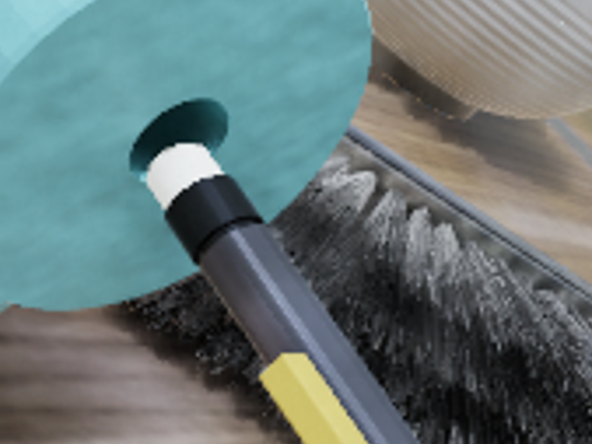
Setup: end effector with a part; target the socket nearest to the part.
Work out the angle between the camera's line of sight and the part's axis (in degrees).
59°
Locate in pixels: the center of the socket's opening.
(180, 142)
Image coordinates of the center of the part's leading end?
(173, 161)
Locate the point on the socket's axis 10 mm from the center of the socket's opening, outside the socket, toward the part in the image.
(240, 212)
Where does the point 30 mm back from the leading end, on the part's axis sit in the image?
(349, 413)
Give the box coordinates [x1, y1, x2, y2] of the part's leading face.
[142, 138, 203, 184]
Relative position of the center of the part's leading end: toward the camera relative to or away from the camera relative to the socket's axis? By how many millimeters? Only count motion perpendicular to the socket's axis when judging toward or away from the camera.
Toward, 2.7 mm
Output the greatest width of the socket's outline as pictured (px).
114 px
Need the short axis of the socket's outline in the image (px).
66 px
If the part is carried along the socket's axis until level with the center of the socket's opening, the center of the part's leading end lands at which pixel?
(155, 140)
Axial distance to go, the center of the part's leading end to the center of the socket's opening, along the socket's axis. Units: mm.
3.0 mm
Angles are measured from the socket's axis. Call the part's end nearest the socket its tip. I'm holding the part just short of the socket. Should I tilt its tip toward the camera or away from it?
Away from the camera.
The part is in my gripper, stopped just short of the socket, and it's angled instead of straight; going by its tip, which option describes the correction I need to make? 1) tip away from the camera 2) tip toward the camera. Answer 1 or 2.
1
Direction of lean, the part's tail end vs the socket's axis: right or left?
Left
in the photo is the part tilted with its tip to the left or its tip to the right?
right
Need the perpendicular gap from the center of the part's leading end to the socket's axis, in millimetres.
3.2 mm
